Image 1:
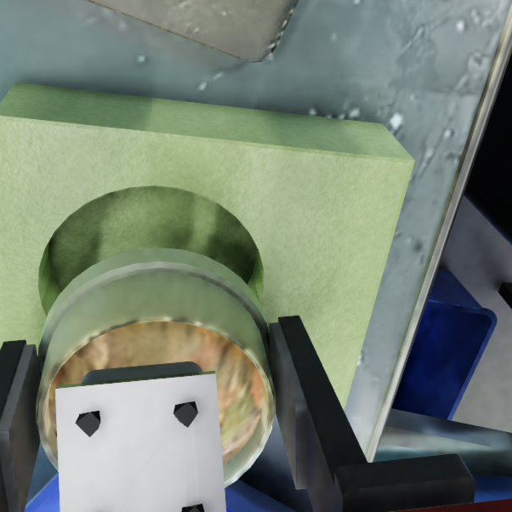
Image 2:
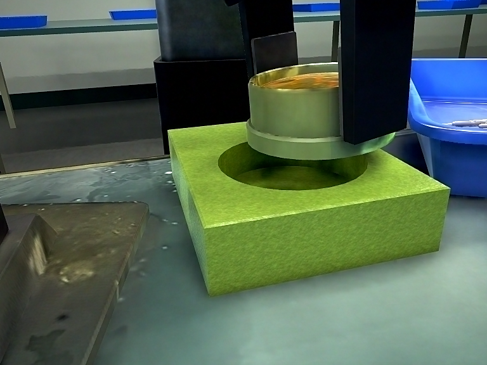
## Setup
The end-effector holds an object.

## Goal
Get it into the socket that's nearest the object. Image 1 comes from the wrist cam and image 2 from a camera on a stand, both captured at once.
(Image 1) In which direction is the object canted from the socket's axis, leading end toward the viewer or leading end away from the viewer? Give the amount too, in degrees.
4° away
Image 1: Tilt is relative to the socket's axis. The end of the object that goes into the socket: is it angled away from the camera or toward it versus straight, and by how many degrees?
Away from the camera, 4°
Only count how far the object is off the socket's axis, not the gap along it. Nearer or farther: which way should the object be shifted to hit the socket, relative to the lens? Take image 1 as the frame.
Nearer
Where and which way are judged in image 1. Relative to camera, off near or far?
Far
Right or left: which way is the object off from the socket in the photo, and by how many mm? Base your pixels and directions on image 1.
Right, 2.0 mm
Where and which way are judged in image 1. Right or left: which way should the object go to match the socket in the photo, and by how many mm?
Left, 2.0 mm
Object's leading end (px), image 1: (156, 346)
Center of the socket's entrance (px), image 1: (152, 286)
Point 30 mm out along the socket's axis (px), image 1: (150, 350)
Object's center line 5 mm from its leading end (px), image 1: (156, 356)
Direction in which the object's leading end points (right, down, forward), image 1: [-0.08, -0.30, 0.95]
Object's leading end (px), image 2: (318, 135)
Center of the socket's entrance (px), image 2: (291, 159)
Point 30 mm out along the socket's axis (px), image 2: (292, 100)
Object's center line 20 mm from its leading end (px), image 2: (317, 96)
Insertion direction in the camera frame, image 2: [0.03, 0.91, 0.41]
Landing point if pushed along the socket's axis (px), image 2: (317, 153)
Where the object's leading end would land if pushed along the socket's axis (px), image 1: (157, 326)
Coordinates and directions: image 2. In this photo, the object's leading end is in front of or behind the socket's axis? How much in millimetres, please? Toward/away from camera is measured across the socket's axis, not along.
9.7 mm behind
